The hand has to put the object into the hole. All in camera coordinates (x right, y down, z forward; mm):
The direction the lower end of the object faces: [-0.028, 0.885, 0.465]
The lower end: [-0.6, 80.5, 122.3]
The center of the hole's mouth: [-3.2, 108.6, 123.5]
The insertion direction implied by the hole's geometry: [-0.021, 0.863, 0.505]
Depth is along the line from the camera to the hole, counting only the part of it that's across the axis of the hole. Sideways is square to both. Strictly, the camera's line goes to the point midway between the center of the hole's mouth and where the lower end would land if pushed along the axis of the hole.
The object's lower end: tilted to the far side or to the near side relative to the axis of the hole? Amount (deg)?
2.6 deg to the near side
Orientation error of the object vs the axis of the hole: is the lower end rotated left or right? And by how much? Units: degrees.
0.3 deg left
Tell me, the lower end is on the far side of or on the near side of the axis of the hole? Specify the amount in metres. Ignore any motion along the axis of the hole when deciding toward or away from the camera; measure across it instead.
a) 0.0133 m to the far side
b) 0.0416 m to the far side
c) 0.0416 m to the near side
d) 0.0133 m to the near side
a
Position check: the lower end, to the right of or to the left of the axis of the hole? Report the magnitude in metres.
0.0019 m right
